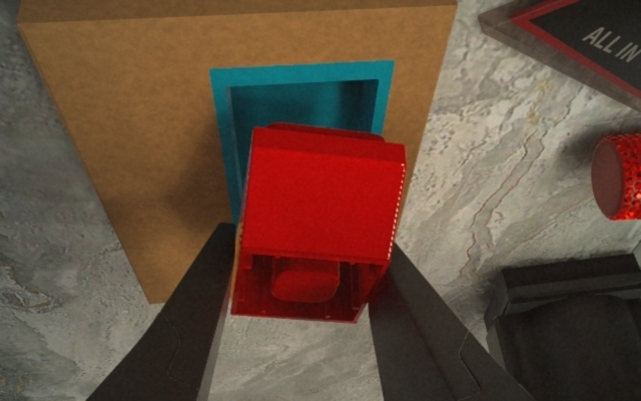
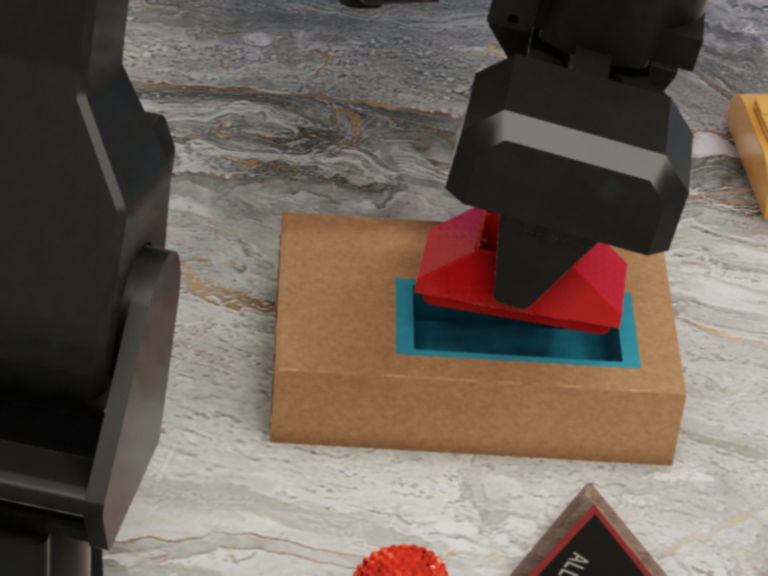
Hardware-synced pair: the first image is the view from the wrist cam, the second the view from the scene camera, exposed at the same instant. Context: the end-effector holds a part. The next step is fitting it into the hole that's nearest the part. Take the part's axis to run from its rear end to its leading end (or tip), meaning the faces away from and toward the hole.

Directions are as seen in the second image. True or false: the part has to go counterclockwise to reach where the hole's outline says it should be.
True.
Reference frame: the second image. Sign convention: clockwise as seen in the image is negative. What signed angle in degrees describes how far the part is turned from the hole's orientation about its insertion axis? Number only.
-9
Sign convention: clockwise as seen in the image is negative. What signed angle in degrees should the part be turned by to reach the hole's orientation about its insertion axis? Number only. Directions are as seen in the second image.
9
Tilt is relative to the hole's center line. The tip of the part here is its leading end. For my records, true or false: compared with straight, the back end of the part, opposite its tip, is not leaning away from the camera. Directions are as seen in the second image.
False
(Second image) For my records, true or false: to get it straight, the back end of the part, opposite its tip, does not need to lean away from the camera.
True
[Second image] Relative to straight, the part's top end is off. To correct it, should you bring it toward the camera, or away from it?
toward
